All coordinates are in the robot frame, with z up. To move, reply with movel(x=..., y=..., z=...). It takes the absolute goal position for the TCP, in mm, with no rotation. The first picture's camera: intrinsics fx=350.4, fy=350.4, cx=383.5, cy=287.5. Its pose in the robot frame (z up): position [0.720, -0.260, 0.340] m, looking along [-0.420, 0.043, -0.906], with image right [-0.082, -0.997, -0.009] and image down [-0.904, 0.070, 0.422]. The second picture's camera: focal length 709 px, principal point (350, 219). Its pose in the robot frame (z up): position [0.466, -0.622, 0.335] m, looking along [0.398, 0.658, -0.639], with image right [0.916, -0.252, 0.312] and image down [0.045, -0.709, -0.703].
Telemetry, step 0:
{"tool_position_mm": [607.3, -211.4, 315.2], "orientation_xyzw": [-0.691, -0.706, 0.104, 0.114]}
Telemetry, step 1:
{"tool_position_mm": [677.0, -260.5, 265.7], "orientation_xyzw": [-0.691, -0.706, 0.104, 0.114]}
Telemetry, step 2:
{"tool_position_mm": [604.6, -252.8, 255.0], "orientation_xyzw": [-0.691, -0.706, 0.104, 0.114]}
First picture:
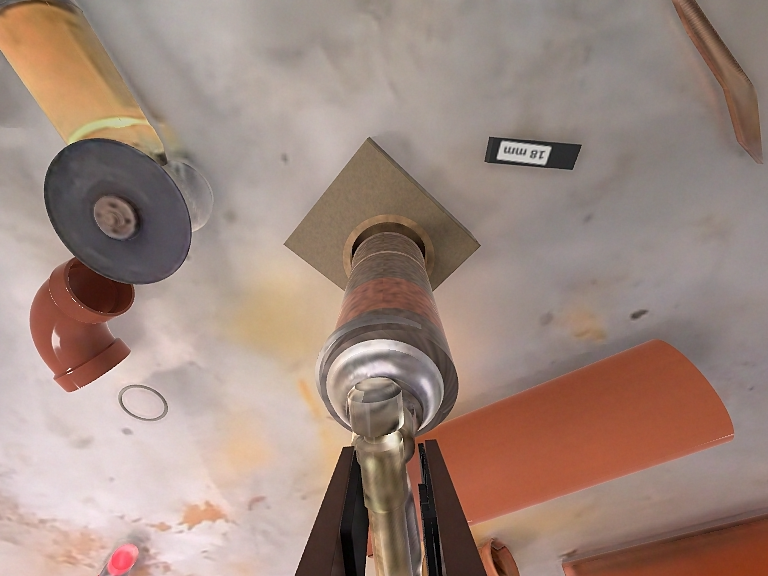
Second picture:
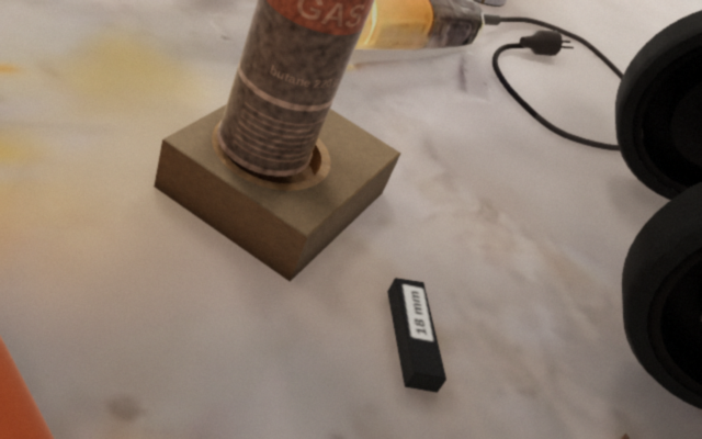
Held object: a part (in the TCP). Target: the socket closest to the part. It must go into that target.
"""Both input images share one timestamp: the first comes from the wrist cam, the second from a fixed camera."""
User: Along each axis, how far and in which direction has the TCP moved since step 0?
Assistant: [-2.7, -41.4, -60.2]
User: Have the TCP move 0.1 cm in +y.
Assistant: movel(x=604.6, y=-251.8, z=255.0)
